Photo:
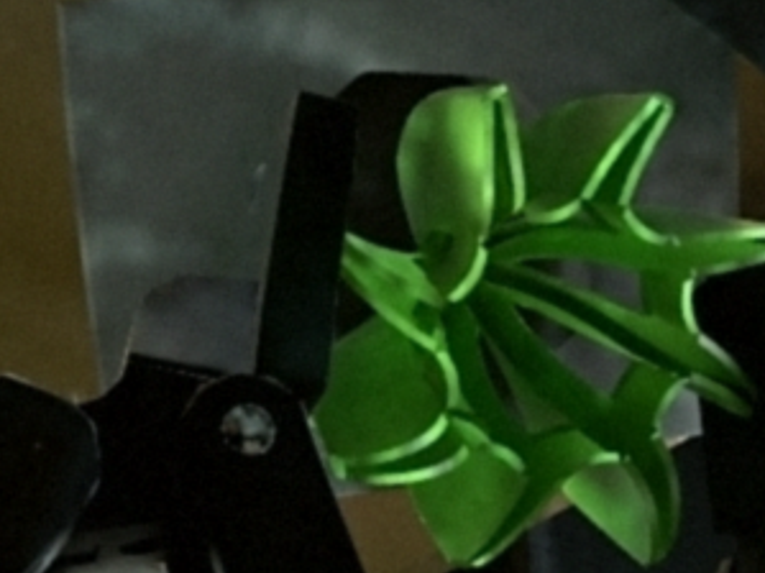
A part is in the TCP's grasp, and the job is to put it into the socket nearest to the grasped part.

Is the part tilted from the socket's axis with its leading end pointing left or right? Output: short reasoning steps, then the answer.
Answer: Leading end at (448, 268)
50 mm back along its center line: (585, 349)
If it were straight, that would be at (562, 370)
The difference has a component of 22.6 px right
At about 8.55 px/mm, that's 22.6 / 8.55 = 2.6 mm
Its back end leans asin(2.6 / 50) = 3° that way, so its leading end points left
Final answer: Left
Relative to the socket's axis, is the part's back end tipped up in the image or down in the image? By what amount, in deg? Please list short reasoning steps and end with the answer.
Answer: Leading end at (448, 268)
50 mm back along its center line: (585, 349)
If it were straight, that would be at (562, 370)
The difference has a component of 18.6 px up in the image
At about 8.65 px/mm, that's 18.6 / 8.65 = 2.2 mm
Its back end leans asin(2.2 / 50) = 3° that way, so its leading end points down in the image
Final answer: Up, 3°
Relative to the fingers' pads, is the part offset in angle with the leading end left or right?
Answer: Left
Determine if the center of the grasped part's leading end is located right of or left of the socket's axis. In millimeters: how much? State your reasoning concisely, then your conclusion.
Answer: Leading end at (448, 268), socket at (427, 252)
Gap along the axis ≈ 5.2 mm
Pushed straight in, it lands at (439, 261)
Its miss has a component of 12.4 px right
Scale that way ≈ 6.17 px/mm
Offset = 12.4 / 6.17 = 2.0 mm
Final answer: Right, 2.0 mm
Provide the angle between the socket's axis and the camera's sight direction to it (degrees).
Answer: 18°
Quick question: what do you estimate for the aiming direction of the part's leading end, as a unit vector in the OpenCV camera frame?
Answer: [-0.30, -0.12, 0.95]
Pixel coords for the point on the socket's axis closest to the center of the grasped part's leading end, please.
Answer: (435, 259)
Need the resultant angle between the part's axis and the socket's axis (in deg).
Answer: 4°
